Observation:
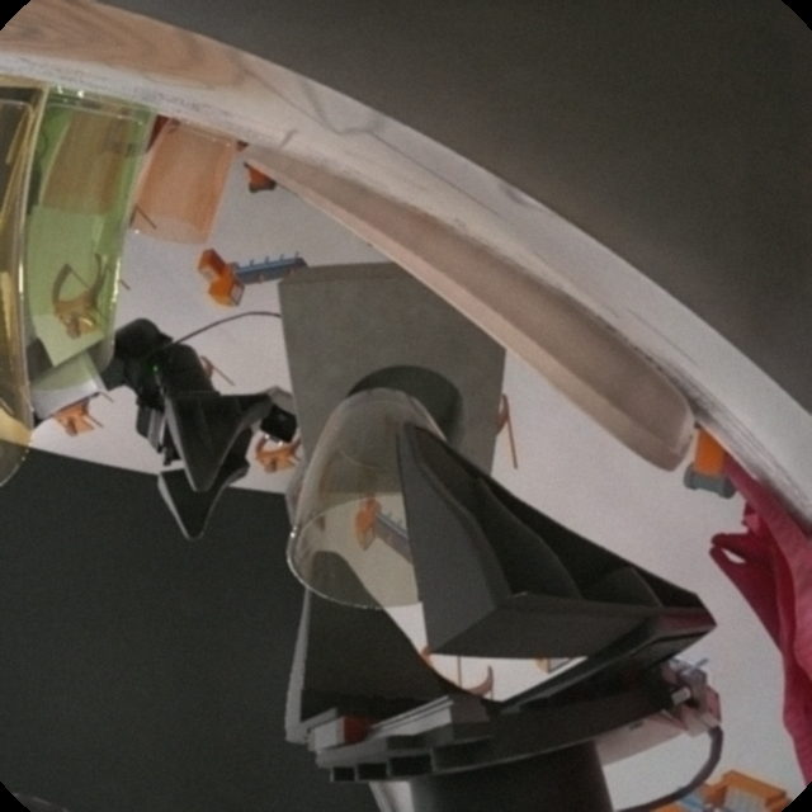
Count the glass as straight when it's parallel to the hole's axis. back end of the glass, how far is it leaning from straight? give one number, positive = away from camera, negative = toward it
+3.3°
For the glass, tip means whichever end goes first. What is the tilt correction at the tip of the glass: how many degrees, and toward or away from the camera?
3.3° away from the camera
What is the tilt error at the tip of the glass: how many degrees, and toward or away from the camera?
3.3° toward the camera
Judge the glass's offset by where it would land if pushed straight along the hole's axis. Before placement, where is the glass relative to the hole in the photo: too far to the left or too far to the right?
It's too far to the left.
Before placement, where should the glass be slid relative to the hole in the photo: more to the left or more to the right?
It should be slid more to the right.
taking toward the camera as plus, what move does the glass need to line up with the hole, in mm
-2.4 mm
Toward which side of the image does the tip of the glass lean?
Left
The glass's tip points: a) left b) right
a
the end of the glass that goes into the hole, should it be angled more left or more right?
right
